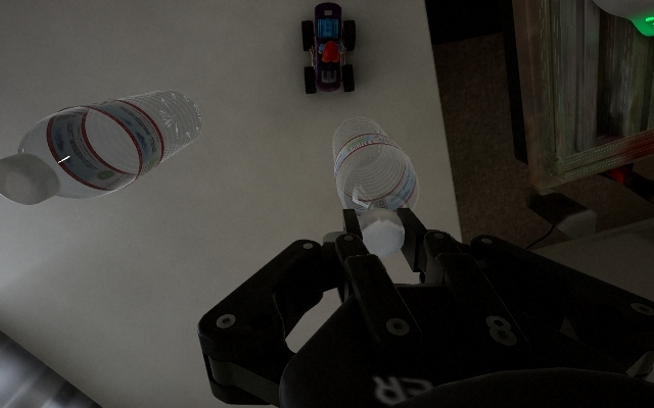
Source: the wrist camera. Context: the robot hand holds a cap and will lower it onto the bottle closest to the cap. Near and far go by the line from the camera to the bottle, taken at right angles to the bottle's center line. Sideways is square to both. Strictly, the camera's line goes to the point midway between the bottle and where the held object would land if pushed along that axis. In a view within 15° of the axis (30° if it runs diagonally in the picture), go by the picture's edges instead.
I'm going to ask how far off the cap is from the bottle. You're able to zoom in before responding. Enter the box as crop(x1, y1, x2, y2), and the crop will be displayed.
crop(300, 140, 440, 280)
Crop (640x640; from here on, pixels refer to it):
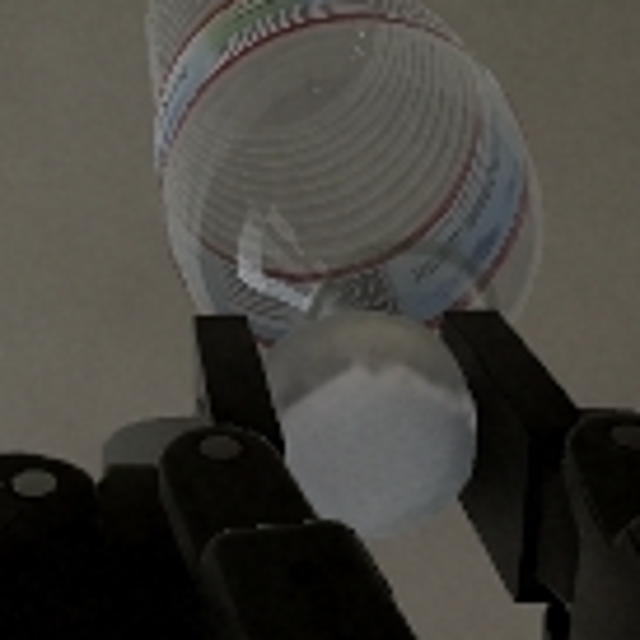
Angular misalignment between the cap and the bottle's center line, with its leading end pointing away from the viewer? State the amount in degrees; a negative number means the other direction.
-1
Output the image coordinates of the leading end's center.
(351, 404)
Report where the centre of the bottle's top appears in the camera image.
(417, 365)
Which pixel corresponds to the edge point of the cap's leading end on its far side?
(384, 486)
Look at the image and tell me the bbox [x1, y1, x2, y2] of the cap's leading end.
[241, 308, 461, 493]
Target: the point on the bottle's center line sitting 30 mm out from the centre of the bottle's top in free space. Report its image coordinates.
(476, 500)
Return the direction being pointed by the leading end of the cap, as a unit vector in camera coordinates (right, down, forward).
[-0.03, -0.47, 0.88]
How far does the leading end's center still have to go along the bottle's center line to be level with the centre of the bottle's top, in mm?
8.3 mm
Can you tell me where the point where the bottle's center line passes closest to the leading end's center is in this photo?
(432, 398)
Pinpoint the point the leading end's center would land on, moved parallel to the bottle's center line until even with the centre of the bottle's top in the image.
(340, 371)
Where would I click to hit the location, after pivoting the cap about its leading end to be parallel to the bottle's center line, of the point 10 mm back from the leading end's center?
(365, 448)
